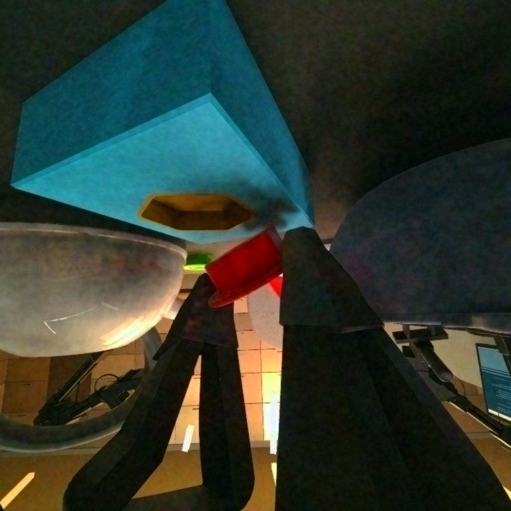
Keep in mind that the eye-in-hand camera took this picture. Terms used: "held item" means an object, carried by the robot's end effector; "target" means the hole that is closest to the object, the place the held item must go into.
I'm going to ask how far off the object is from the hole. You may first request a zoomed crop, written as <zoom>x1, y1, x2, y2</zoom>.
<zoom>50, 50, 310, 310</zoom>
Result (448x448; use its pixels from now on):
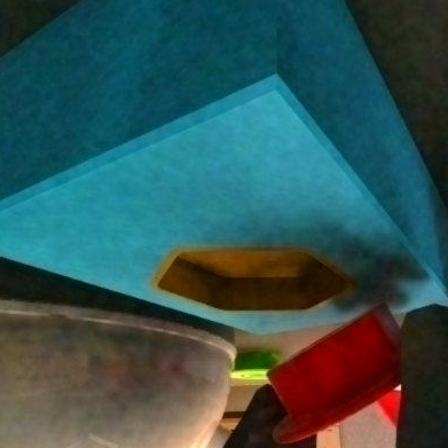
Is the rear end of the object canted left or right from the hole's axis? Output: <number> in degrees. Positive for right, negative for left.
31
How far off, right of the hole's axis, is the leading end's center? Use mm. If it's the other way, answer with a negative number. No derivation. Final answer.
13
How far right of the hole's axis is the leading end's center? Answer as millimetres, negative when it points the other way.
13
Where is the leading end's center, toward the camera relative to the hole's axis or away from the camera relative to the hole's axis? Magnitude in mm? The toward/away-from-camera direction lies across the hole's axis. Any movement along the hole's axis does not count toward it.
Away, 6 mm
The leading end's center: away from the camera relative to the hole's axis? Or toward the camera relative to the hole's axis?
Away
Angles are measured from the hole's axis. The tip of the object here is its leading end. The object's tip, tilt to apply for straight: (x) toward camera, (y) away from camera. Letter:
y
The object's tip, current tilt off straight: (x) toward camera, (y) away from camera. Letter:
x
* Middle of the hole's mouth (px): [256, 286]
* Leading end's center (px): [325, 336]
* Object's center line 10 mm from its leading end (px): [352, 380]
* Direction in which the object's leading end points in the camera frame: [-0.51, -0.86, -0.09]
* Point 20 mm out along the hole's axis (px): [255, 399]
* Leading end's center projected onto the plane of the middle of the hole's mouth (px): [325, 298]
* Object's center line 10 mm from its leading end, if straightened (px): [327, 388]
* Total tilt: 33°
